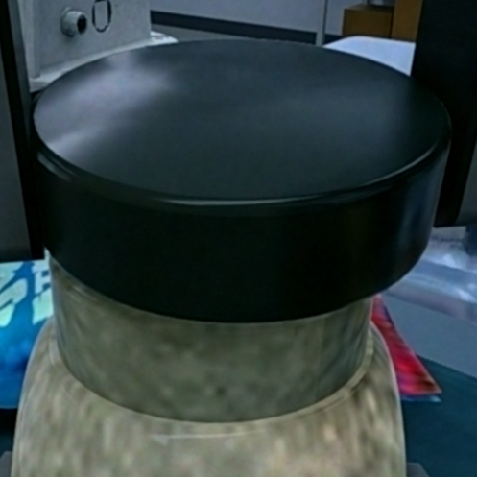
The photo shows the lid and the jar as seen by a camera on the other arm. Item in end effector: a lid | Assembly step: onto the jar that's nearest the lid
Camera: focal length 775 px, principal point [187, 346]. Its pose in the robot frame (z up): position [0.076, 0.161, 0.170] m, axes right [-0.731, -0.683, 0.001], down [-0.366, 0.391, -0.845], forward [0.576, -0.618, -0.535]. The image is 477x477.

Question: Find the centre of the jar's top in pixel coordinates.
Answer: [212, 244]
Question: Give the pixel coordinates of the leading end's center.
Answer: [232, 212]
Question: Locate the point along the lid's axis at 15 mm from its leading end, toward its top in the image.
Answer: [235, 121]
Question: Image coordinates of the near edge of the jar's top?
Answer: [207, 329]
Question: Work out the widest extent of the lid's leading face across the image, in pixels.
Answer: 390 px
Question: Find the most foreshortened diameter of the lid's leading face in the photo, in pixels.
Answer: 195 px
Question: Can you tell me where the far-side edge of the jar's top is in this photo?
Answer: [215, 185]
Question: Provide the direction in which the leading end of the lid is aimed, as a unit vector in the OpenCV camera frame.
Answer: [0.01, 0.78, 0.63]
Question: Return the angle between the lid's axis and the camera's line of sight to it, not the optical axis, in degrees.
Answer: 61.0°
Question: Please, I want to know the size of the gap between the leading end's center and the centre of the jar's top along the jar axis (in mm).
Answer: 7.4 mm
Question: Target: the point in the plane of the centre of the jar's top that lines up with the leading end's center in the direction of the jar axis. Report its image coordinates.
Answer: [231, 254]
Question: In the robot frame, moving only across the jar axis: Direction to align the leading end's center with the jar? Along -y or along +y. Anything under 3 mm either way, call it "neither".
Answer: neither
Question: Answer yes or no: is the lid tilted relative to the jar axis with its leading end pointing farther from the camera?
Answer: yes
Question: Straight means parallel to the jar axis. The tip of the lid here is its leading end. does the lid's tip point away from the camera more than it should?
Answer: yes
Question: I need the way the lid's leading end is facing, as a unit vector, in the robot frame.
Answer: [0.07, -0.09, -0.99]
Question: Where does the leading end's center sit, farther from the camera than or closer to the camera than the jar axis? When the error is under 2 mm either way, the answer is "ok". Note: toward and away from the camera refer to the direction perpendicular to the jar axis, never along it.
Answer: closer
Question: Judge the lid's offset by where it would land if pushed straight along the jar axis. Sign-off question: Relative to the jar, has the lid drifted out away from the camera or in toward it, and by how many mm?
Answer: In toward the camera, 3.6 mm
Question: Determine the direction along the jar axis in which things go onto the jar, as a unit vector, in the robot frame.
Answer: [0.00, 0.00, -1.00]
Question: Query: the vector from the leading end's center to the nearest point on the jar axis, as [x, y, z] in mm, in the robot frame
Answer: [4.8, -0.8, 0.0]
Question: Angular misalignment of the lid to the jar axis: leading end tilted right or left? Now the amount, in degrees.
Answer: right, 0.3°
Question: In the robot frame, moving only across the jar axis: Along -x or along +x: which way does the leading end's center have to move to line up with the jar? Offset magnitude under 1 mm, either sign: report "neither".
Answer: +x
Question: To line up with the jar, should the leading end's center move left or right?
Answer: left
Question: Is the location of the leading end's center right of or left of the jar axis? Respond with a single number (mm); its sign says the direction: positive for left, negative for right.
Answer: -3.1
